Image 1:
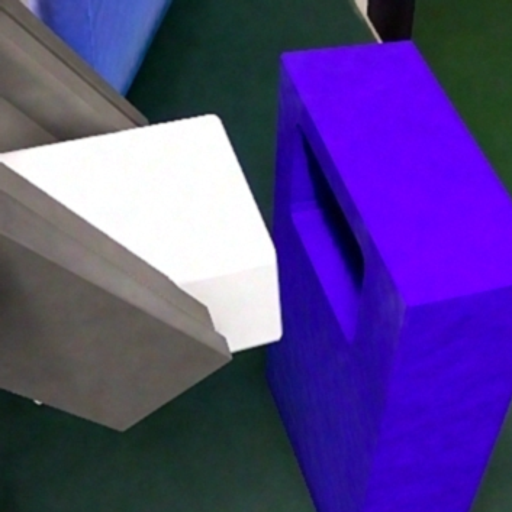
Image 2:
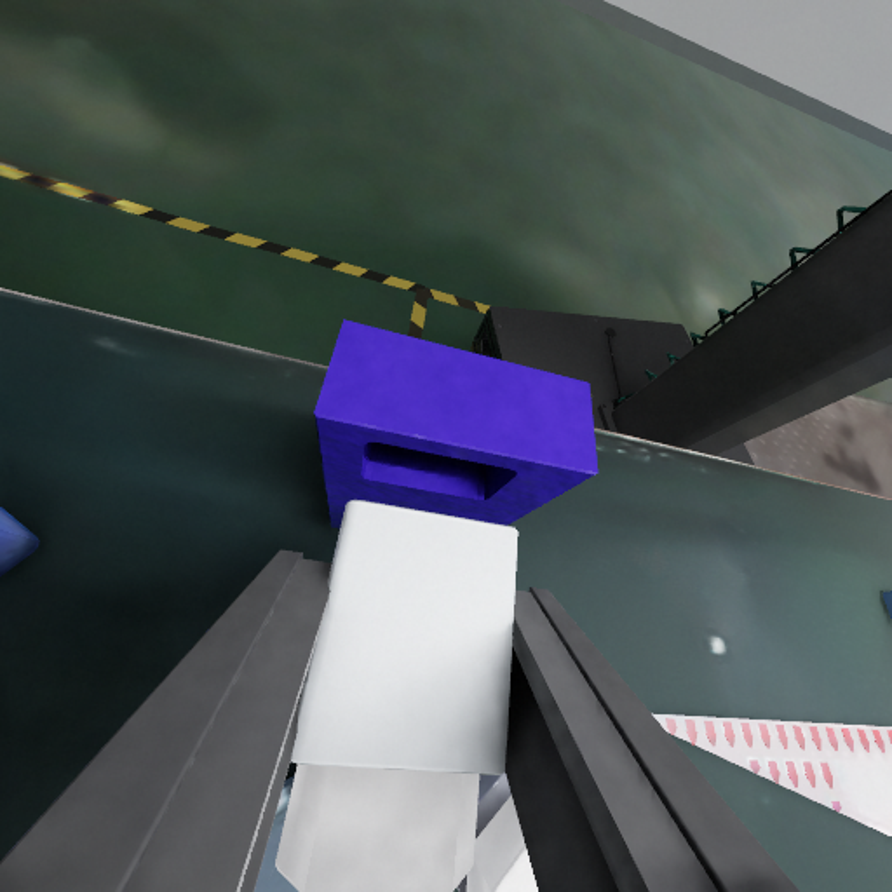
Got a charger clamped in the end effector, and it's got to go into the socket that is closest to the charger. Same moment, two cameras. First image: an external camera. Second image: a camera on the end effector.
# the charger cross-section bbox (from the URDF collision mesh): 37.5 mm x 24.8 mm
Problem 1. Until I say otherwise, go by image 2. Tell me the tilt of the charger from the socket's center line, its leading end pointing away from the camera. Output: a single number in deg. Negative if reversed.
-5

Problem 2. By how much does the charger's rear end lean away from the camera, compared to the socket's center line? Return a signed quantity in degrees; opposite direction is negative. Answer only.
5

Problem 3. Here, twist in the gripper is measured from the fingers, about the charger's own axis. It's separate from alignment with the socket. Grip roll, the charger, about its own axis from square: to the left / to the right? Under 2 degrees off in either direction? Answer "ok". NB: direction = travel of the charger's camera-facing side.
ok

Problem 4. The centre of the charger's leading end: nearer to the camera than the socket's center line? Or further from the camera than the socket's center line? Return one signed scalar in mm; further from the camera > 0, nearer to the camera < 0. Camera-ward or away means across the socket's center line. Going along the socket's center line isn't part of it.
-4.5

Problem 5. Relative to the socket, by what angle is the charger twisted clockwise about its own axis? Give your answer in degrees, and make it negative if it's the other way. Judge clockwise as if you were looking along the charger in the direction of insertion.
-1

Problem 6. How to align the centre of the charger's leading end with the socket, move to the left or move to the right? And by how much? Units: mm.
0.2 mm right

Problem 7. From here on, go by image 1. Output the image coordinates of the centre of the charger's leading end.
(250, 226)

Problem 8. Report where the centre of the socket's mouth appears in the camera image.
(323, 234)

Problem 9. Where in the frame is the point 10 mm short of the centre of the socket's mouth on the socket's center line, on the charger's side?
(272, 243)

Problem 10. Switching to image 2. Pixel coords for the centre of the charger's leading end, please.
(427, 522)

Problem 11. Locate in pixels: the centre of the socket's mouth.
(434, 475)

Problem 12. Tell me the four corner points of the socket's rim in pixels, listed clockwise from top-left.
(365, 439), (521, 471), (485, 501), (360, 478)

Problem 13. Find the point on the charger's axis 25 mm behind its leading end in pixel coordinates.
(410, 639)

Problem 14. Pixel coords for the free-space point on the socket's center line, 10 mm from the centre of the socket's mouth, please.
(430, 511)

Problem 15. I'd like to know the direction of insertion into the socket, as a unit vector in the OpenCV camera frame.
[0.10, -0.88, 0.45]

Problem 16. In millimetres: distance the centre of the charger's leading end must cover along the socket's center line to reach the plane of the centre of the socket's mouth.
14.0 mm

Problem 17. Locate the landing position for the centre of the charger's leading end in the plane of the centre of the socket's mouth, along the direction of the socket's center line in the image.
(434, 468)

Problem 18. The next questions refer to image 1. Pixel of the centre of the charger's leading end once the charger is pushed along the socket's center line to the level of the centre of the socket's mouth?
(323, 213)

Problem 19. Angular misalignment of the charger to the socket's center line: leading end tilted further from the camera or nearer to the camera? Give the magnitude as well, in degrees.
4 degrees nearer
